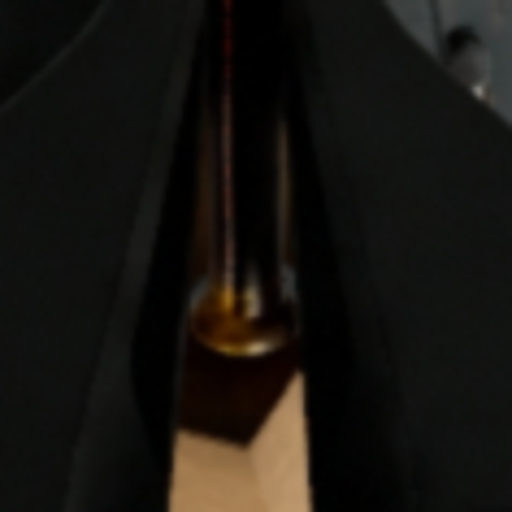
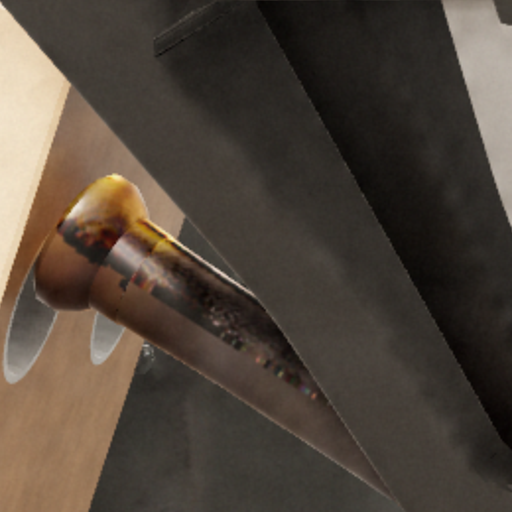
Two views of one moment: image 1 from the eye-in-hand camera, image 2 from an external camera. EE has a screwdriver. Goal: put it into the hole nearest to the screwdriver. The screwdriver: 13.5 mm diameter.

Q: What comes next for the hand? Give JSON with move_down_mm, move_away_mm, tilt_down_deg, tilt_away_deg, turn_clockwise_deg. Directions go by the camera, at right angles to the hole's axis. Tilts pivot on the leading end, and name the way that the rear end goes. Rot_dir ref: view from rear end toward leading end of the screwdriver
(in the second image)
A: {"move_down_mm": 7.1, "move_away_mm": 5.0, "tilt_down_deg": -13, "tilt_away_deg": 3, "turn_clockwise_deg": 0}
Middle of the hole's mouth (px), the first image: (245, 295)
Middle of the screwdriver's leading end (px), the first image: (245, 331)
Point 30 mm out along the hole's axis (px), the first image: (202, 129)
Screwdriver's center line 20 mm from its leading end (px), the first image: (246, 206)
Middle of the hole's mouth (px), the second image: (39, 301)
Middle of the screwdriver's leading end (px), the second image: (67, 230)
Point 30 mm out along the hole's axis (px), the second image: (339, 409)
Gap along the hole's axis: 2 mm
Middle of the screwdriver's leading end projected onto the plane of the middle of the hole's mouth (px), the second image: (52, 224)
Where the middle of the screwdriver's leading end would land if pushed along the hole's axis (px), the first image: (247, 338)
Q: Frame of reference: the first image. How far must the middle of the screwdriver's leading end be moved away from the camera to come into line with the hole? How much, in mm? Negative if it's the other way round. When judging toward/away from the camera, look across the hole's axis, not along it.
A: 9
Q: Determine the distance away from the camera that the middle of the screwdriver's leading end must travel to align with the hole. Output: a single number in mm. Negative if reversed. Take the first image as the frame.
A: 9
